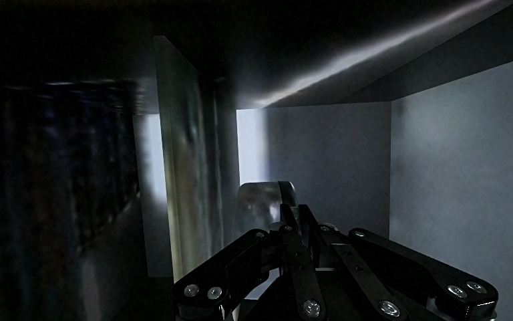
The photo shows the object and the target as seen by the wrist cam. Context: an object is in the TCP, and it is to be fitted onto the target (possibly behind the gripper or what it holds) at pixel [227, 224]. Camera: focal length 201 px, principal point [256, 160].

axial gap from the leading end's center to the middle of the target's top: 11.7 mm
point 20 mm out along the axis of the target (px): [244, 223]
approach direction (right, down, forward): [-1.00, 0.04, 0.06]
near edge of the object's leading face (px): [233, 237]
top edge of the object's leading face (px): [238, 188]
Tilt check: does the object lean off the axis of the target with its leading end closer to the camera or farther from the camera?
closer
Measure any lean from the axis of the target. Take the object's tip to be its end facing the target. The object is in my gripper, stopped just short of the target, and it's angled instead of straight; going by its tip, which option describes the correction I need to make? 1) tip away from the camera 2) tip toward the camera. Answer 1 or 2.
1
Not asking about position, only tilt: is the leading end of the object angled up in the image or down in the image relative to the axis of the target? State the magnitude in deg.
up, 1 degree
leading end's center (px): [237, 235]
